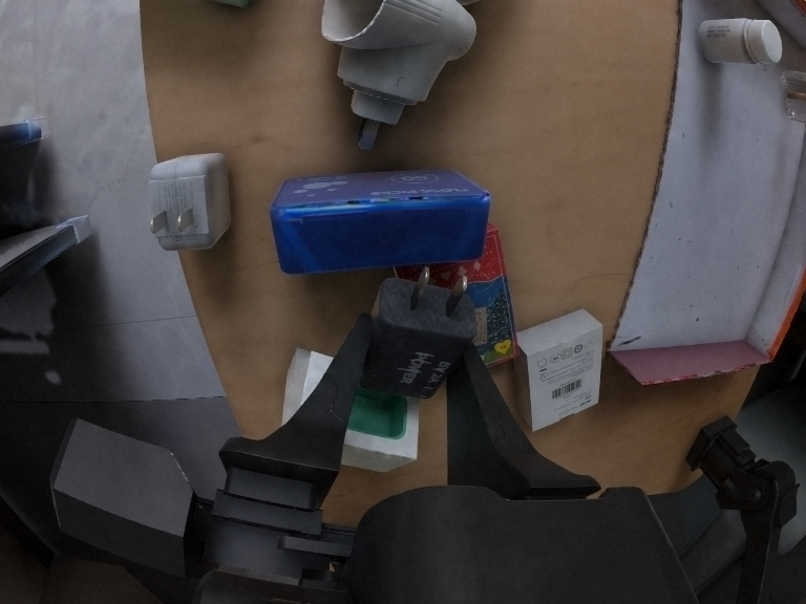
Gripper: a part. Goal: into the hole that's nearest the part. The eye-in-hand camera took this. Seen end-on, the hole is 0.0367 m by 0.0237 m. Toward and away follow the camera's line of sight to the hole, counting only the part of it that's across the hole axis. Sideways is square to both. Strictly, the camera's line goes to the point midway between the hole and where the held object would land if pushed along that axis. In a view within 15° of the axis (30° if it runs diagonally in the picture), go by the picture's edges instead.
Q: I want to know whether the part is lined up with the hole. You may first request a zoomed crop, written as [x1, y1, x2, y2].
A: [260, 260, 510, 510]
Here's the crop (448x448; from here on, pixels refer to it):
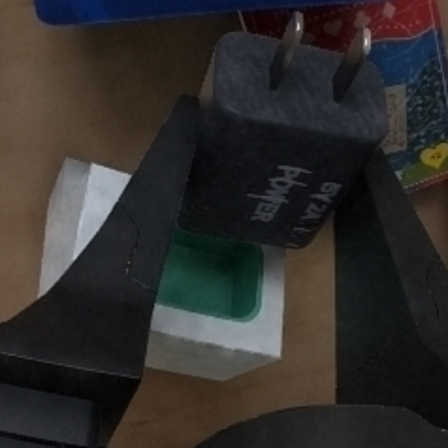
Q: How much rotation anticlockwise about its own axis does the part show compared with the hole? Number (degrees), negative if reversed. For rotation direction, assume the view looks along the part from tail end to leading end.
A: +1
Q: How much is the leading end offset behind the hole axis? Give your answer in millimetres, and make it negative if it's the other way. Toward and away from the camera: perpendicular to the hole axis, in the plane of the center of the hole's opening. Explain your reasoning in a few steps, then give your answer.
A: Leading end at [243, 204], hole at [195, 265]
Gap along the axis ≈ 23.8 mm
Pushed straight in, it lands at [203, 237]
Its miss has a component of 24.7 px away from the viewer
Scale that way ≈ 3.25 px/mm
Offset = 24.7 / 3.25 = 7.6 mm
=> +7.6
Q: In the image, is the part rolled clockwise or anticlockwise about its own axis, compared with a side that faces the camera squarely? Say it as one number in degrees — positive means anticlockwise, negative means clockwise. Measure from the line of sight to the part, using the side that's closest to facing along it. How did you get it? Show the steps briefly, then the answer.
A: Across its leading end, its midline runs from [171, 191] to [312, 215]
Square to the camera, that would run from [178, 170] to [308, 237]
So it's rolled about 21° anticlockwise
=> +21
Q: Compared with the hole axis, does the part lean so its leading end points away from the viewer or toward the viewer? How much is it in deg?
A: Away, 3 deg
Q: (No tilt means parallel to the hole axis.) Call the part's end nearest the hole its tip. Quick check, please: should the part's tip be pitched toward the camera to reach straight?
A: Yes
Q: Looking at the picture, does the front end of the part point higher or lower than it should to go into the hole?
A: lower
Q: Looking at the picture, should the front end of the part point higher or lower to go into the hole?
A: higher
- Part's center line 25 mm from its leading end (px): [273, 144]
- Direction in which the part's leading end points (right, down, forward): [-0.27, 0.65, 0.71]
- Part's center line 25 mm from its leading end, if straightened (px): [295, 159]
